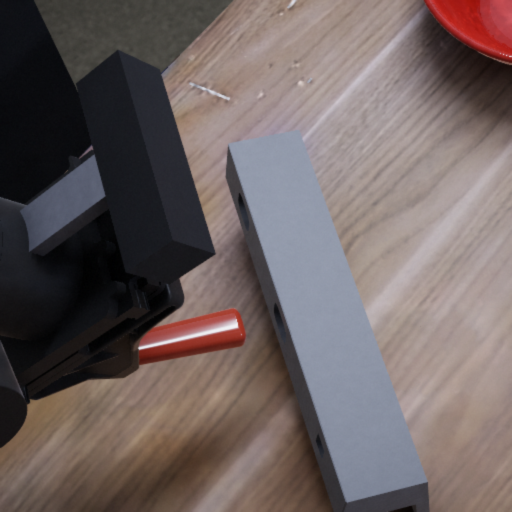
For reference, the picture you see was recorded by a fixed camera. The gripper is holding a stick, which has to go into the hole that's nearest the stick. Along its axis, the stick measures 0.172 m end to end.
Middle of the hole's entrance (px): (279, 323)
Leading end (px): (243, 325)
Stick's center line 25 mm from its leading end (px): (196, 336)
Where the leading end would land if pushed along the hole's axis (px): (282, 317)
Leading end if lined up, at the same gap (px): (240, 331)

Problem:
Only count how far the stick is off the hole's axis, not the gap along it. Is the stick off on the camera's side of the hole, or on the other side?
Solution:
the camera's side

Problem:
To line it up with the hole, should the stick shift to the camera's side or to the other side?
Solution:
the other side

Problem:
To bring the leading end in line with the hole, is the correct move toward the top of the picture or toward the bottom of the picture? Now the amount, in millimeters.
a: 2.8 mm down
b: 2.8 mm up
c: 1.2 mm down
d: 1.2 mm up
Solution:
a
